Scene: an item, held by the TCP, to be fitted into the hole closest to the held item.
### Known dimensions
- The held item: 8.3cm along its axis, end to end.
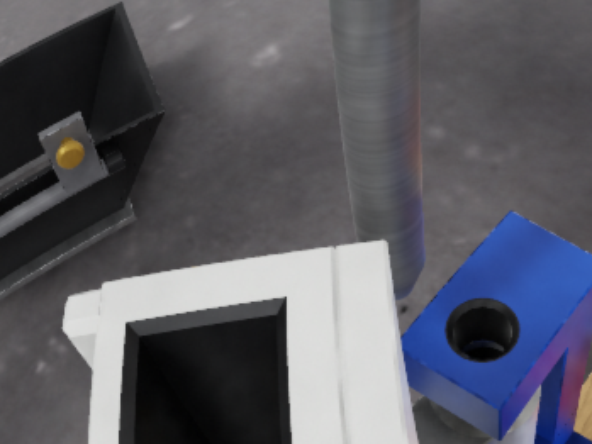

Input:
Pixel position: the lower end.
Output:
(395, 285)

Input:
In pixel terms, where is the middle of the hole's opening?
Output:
(482, 329)

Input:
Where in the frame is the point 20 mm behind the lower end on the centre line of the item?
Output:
(383, 162)

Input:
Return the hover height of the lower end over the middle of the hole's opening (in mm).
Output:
11.6

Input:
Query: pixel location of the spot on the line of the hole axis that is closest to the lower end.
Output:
(483, 274)

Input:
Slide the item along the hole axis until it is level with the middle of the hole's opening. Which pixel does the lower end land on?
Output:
(403, 340)

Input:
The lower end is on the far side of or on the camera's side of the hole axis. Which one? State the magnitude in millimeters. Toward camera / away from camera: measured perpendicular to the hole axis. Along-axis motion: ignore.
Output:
0.6 mm to the camera's side

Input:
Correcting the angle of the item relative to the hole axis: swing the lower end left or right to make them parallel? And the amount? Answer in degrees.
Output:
1° right
